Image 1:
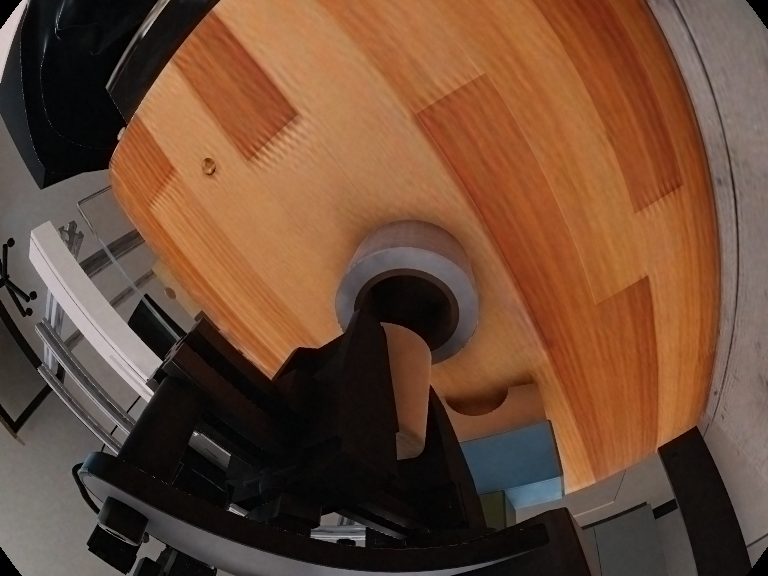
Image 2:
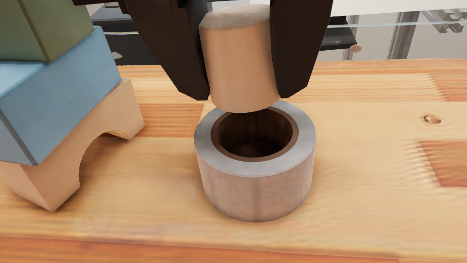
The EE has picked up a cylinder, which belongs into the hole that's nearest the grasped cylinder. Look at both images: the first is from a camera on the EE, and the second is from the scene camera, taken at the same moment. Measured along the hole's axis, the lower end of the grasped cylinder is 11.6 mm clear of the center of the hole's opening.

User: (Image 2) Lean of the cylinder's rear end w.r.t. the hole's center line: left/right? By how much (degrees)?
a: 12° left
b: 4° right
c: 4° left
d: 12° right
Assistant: c
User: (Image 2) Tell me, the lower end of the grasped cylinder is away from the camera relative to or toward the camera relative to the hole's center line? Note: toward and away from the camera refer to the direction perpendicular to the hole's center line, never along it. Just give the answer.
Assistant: Away
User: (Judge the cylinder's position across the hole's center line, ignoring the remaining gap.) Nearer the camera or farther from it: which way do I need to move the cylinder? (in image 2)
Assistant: Nearer the camera.
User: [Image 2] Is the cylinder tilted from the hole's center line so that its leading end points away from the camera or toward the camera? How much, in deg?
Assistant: Toward, 5°
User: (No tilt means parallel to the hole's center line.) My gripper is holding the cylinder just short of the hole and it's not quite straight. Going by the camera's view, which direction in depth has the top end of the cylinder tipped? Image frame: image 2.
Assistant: Away from the camera
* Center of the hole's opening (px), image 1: (406, 316)
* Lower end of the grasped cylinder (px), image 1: (386, 354)
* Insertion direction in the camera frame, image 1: [0.13, -0.50, 0.85]
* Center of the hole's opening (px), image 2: (254, 130)
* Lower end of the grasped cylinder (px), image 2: (247, 94)
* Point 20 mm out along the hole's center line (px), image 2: (251, 87)
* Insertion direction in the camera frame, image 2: [0.08, 0.76, 0.64]
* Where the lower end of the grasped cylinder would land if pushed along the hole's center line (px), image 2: (248, 117)
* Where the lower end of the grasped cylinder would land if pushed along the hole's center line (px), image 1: (390, 331)
